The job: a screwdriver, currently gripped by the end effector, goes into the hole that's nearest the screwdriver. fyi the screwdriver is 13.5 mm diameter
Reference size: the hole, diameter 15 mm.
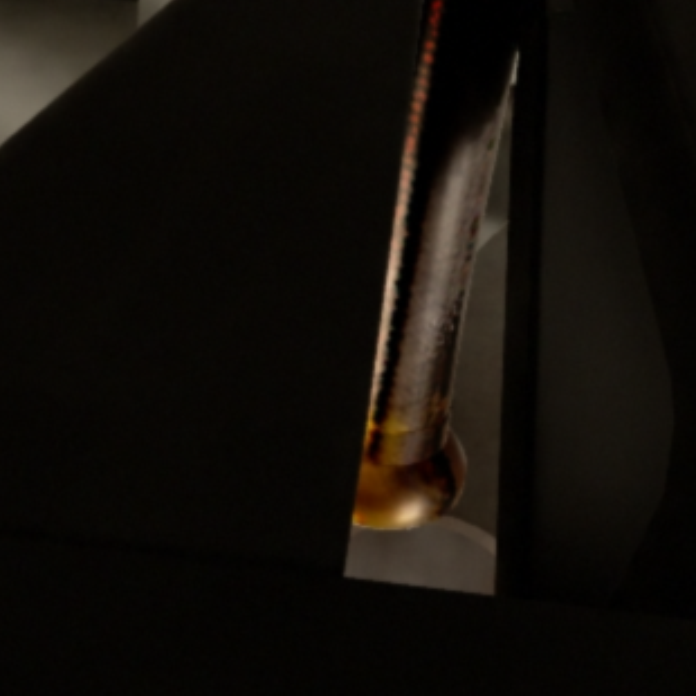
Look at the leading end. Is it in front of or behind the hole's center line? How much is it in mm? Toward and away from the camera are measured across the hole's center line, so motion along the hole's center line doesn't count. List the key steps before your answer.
Leading end at (375, 485), hole at (422, 585)
Gap along the axis ≈ 5.8 mm
Pushed straight in, it lands at (365, 542)
Its miss has a component of 31.3 px away from the viewer
Scale that way ≈ 8.35 px/mm
Offset = 31.3 / 8.35 = 3.7 mm
Answer: 3.7 mm behind
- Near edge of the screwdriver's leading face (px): (363, 540)
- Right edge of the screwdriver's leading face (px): (460, 502)
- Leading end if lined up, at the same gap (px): (433, 527)
